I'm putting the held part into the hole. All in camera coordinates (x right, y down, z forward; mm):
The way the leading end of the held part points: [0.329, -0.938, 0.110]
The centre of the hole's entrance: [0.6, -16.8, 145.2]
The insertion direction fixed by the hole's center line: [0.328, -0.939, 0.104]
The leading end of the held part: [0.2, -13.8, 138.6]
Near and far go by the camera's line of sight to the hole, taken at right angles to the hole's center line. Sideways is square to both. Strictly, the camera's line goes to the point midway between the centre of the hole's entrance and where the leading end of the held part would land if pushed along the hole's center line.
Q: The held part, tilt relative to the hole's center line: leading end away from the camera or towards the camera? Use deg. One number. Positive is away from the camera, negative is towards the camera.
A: 0

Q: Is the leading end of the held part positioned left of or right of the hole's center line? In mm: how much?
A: Right, 0.3 mm

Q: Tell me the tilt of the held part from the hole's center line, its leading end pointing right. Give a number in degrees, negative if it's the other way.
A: 0

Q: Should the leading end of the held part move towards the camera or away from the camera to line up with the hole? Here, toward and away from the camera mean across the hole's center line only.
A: Away
